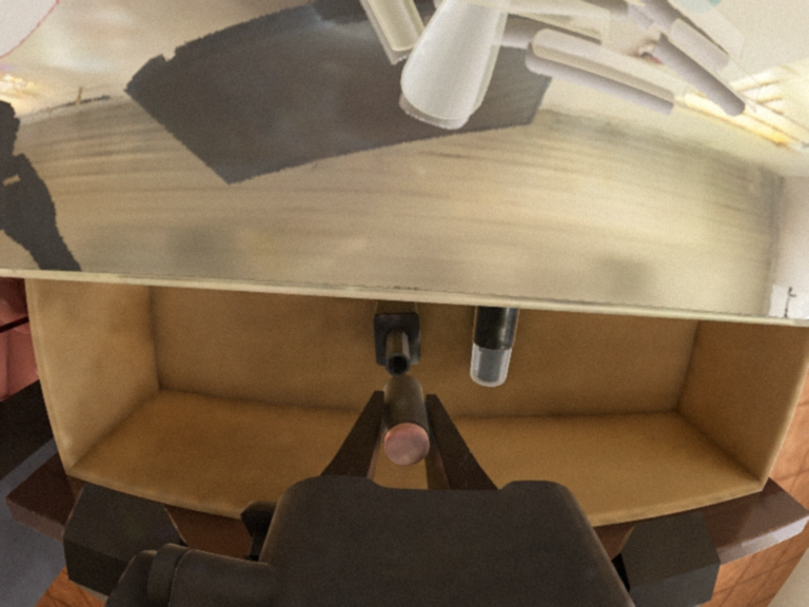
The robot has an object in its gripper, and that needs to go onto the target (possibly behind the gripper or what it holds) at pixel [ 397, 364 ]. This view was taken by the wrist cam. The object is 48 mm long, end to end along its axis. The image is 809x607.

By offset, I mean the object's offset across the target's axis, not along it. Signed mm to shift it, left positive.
2 mm
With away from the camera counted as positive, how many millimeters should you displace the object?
-4 mm
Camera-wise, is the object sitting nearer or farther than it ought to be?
farther
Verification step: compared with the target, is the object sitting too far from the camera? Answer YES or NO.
YES
